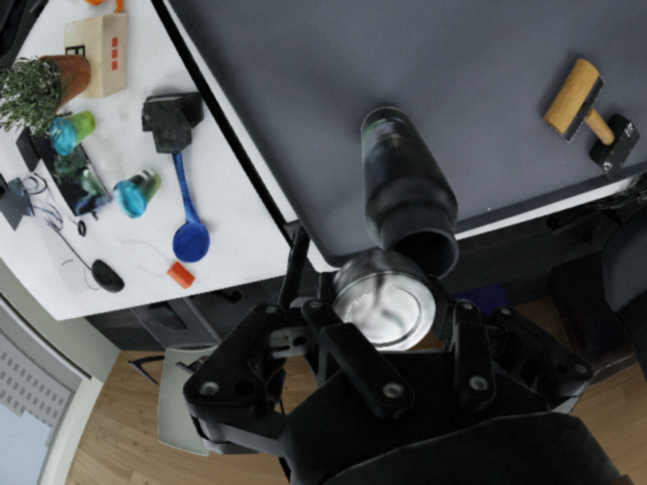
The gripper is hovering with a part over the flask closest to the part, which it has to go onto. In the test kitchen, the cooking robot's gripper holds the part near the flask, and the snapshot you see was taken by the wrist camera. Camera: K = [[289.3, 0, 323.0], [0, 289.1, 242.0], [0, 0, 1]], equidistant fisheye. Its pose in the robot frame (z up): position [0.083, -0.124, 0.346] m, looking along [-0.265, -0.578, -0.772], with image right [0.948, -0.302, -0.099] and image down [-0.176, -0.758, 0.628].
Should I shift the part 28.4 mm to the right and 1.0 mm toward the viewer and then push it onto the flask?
No. Tilt the part's back end 8° to the left and 15° away from the viewer, pivoting on its leading end. Then make that move, and guide it straight on.
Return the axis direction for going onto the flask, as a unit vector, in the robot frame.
[0.00, 0.00, -1.00]
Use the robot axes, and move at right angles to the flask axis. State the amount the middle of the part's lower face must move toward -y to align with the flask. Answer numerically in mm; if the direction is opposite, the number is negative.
-0.2
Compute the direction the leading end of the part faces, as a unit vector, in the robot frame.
[-0.15, -0.25, -0.96]
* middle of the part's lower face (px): (378,294)
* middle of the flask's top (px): (422,259)
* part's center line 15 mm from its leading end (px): (382,309)
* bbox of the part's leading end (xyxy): [329, 249, 425, 331]
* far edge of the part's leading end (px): (386,330)
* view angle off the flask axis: 44°
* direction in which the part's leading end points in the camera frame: [0.03, -0.39, 0.92]
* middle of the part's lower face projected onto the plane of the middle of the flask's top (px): (377,267)
